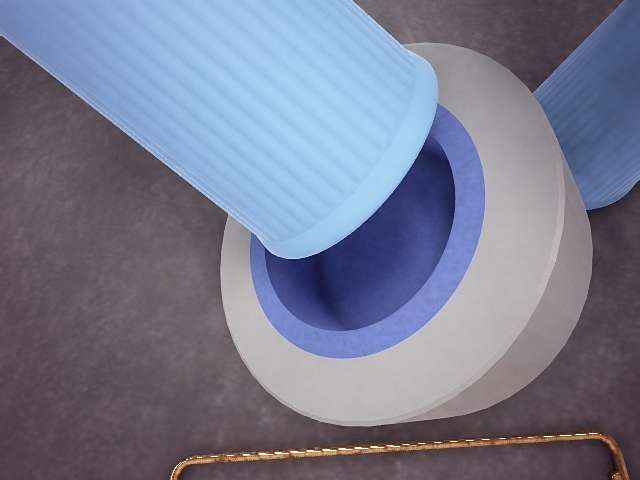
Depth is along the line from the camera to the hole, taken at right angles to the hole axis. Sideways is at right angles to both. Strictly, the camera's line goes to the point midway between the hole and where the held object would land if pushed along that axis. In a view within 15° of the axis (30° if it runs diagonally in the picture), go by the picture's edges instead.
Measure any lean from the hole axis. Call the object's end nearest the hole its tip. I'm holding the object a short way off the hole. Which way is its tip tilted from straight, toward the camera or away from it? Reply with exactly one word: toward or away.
toward
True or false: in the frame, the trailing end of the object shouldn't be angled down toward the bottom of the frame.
False
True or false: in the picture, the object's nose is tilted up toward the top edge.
False
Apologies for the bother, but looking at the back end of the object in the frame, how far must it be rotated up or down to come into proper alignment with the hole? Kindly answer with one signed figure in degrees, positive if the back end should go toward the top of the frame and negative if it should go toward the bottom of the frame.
-5.0°
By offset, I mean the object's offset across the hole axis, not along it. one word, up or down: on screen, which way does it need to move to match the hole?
down
